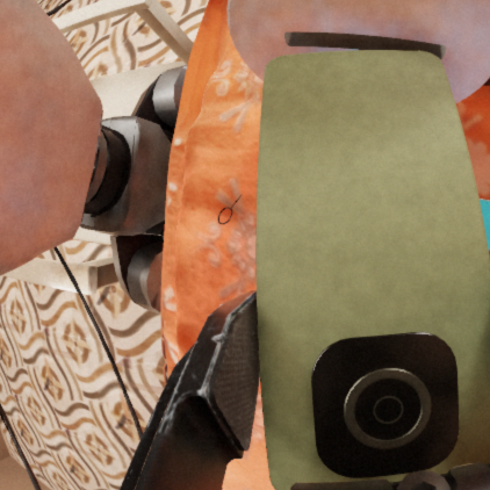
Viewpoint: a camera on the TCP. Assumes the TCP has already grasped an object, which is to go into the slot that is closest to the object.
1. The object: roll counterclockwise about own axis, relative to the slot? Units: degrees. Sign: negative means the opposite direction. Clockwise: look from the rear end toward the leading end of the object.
-1

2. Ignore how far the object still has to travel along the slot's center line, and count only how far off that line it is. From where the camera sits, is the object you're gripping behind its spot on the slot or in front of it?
In front

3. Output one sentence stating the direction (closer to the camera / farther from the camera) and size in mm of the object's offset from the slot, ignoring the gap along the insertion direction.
The object is 4.4 mm closer to the camera.

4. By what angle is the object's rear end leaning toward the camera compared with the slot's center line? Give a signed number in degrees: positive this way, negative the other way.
1

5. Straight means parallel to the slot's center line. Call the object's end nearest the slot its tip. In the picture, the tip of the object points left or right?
left

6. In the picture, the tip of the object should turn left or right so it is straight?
right

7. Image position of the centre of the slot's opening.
(364, 42)

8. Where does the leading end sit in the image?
(353, 55)

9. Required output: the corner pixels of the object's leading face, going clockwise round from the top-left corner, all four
(272, 54), (432, 49), (428, 62), (276, 68)

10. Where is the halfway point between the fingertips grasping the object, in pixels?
(374, 283)

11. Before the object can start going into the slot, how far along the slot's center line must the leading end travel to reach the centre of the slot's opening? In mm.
14.5 mm

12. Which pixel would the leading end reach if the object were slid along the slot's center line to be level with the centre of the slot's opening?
(356, 34)

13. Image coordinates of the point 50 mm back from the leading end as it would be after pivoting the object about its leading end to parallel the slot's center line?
(339, 158)
